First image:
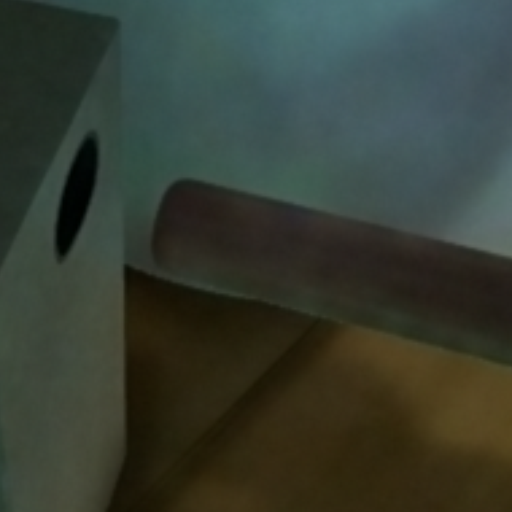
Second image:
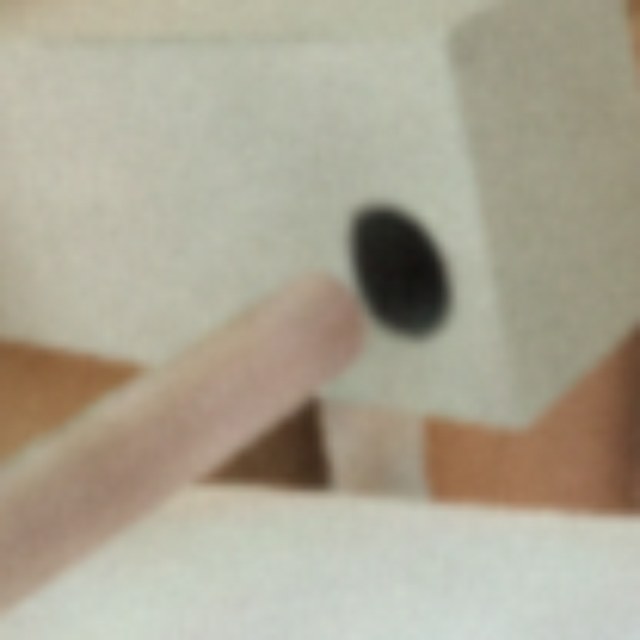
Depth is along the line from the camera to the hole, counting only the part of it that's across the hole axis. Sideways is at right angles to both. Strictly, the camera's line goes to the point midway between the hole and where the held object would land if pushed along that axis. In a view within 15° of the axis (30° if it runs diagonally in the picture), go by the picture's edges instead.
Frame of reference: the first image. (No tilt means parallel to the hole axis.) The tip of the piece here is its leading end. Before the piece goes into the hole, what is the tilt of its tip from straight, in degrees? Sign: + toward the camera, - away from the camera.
+6°
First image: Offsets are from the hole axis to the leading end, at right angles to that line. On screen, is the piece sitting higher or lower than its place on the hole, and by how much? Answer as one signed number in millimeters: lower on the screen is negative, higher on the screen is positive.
-1 mm
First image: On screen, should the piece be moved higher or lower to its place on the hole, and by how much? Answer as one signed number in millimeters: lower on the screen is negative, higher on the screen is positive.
+1 mm
